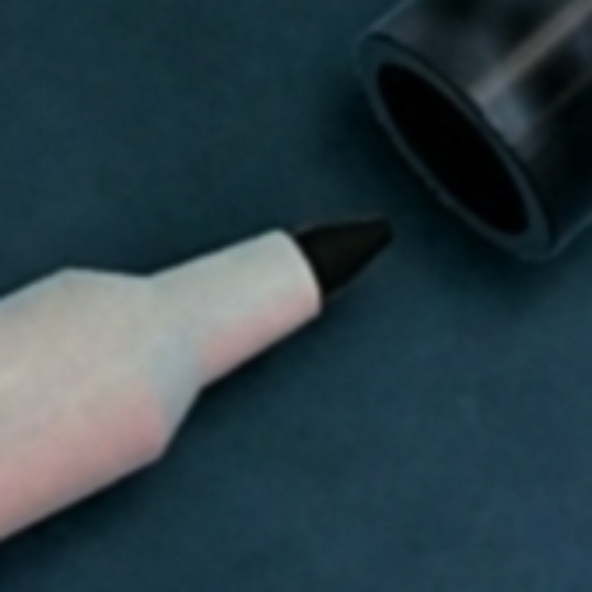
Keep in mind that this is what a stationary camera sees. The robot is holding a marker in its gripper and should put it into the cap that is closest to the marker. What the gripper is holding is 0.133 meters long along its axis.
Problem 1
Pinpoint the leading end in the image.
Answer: (386, 228)
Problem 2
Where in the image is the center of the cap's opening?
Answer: (452, 149)
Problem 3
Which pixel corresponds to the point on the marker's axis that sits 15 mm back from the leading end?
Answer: (157, 341)
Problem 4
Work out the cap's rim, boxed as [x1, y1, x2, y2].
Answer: [376, 62, 528, 235]
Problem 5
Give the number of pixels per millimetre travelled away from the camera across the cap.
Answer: 5.3
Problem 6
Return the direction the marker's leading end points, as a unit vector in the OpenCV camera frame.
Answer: [0.85, -0.41, 0.33]
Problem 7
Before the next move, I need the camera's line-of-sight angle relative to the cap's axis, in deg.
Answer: 73°
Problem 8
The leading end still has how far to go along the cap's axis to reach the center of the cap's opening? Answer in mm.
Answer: 5.3 mm
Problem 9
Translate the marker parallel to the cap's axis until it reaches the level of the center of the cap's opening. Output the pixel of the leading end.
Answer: (455, 169)
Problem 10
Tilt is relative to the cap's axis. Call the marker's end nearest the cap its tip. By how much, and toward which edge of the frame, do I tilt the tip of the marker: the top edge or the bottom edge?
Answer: 14° toward the top edge
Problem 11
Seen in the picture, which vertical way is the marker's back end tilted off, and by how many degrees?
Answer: Up, 14°
